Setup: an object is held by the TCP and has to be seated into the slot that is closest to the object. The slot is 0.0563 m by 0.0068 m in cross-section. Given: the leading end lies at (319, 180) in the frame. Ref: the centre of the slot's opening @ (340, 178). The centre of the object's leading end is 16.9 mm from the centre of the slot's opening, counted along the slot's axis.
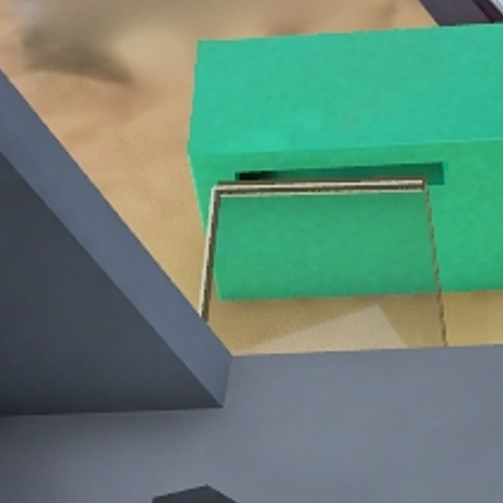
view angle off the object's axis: 35 deg
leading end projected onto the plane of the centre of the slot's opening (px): (319, 133)
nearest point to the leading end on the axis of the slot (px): (342, 224)
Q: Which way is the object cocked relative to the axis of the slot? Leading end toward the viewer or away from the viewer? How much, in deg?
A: away, 3 deg
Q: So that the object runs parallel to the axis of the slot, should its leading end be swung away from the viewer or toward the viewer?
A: toward
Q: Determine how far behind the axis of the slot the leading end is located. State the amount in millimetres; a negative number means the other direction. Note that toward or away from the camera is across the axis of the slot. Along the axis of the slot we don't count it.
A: -13.1
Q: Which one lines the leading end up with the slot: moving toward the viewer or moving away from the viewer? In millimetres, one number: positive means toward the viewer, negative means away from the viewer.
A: -13.1
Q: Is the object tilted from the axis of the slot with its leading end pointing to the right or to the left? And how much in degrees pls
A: 0 deg
